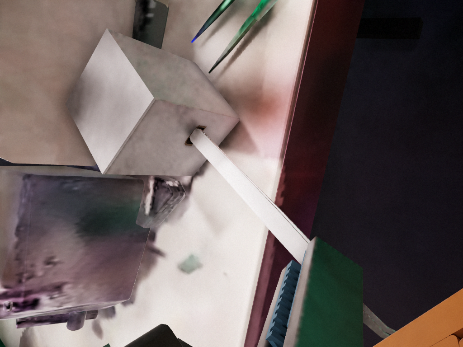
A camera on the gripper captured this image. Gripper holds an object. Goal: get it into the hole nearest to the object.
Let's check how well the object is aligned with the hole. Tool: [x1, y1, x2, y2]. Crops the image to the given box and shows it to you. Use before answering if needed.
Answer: [140, 100, 240, 200]
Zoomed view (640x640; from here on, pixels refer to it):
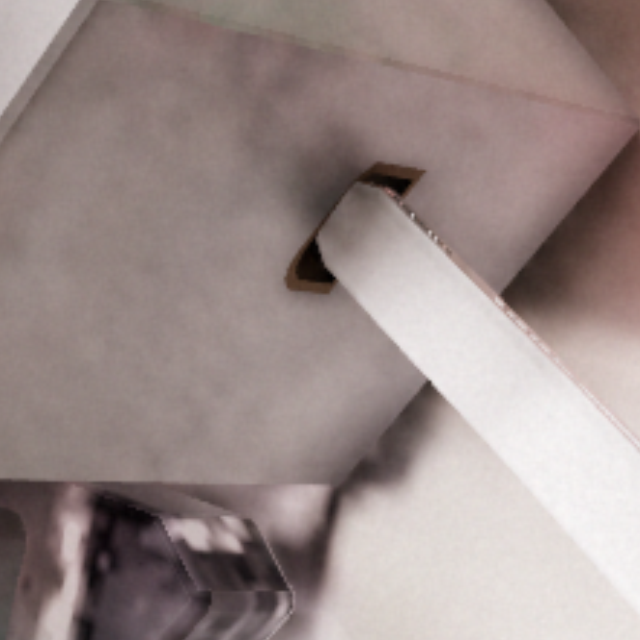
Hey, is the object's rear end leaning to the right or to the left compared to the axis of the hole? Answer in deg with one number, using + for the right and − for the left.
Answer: 8
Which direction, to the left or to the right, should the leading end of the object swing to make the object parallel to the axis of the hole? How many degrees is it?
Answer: 8 degrees right
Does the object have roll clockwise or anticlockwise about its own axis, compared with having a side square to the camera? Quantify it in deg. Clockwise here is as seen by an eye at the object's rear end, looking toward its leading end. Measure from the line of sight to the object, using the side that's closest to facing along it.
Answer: 24 degrees anticlockwise
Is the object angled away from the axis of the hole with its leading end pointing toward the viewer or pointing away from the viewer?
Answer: Toward
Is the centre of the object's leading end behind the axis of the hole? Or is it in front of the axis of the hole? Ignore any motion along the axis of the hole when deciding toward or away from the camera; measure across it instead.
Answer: In front
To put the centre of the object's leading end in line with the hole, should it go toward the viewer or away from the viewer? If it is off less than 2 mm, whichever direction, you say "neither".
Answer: Away
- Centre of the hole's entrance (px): [348, 229]
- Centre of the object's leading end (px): [340, 210]
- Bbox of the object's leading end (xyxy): [312, 174, 371, 246]
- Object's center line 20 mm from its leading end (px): [504, 381]
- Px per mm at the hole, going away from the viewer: 6.7
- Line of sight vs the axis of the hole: 58 degrees
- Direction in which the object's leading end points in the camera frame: [-0.65, -0.69, 0.31]
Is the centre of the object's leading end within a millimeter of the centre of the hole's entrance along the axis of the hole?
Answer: Yes
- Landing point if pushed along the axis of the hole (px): [337, 205]
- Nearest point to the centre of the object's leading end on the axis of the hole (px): [351, 233]
